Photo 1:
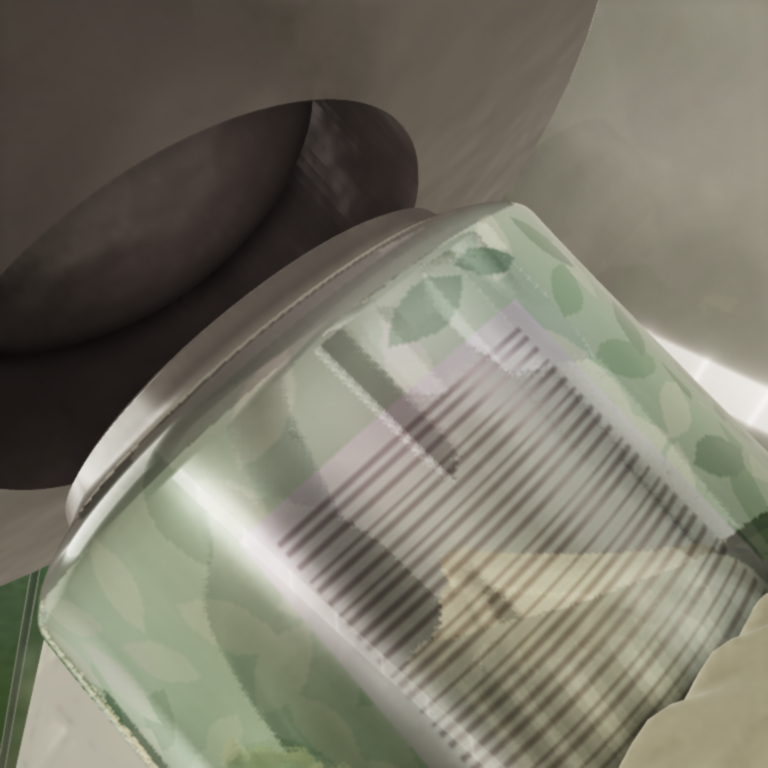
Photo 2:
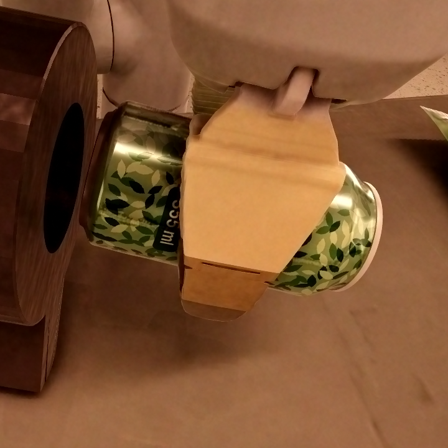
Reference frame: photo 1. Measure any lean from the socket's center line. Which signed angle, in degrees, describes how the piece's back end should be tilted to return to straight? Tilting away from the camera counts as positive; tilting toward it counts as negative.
-5°

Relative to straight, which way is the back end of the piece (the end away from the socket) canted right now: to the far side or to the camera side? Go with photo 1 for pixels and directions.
Far side

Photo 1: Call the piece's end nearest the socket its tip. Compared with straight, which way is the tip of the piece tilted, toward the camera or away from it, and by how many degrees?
Toward the camera, 5°

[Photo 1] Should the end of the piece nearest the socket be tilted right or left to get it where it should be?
right

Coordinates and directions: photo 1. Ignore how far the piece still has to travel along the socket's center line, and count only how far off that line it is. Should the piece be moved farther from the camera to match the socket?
Yes
